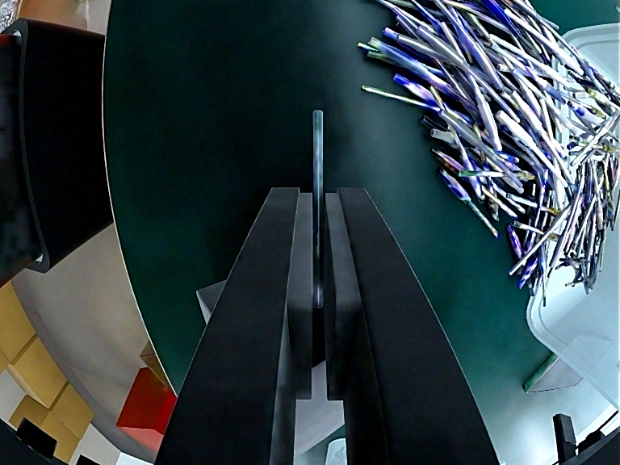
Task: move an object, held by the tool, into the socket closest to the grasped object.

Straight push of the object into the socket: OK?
Not yet. Swing the object's tail end 7° towards the camera, pivoting on its leading end. Shift the object 7 mm towards the camera. Then guide it straight in.
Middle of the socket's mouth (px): (318, 329)
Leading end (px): (317, 306)
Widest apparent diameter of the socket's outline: 20 px
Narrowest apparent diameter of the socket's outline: 14 px
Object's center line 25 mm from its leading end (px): (318, 218)
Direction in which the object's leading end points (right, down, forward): [0.01, 0.96, 0.29]
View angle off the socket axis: 46°
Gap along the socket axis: 2 mm
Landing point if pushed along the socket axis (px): (317, 311)
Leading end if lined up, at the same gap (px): (317, 323)
